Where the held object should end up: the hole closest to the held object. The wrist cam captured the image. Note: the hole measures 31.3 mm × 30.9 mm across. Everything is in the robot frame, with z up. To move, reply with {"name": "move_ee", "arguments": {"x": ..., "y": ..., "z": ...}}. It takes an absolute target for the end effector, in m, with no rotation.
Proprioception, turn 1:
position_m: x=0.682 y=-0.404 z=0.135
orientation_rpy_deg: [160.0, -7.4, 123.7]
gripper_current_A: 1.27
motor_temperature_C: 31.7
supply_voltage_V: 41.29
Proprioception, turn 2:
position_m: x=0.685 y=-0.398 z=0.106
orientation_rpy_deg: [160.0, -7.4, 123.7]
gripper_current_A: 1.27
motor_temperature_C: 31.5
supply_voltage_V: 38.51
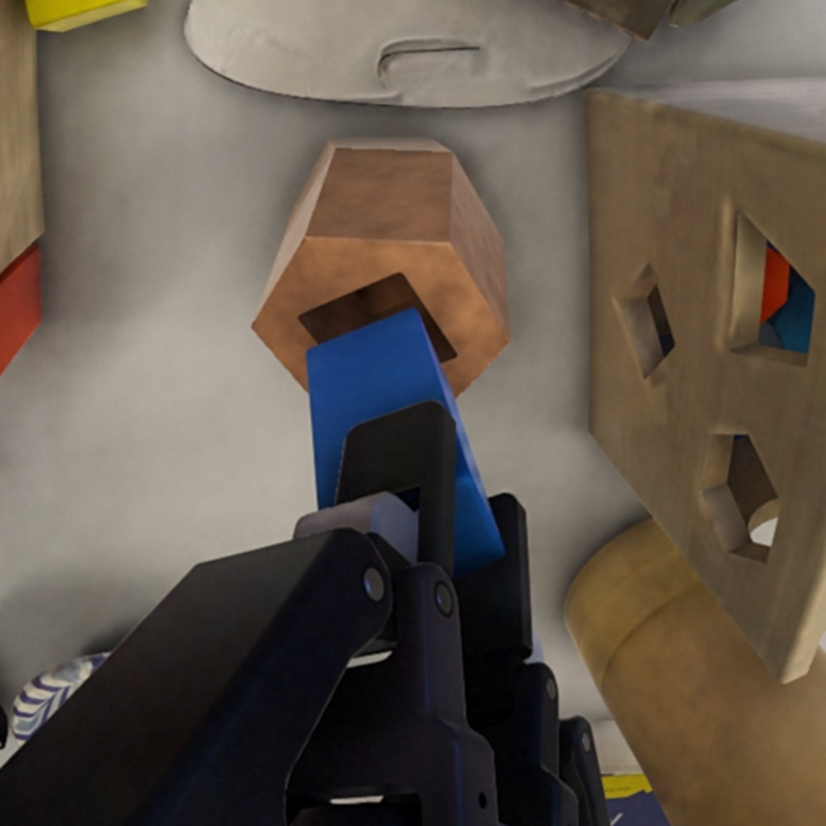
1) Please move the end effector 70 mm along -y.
{"name": "move_ee", "arguments": {"x": 0.685, "y": -0.468, "z": 0.106}}

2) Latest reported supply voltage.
38.51 V
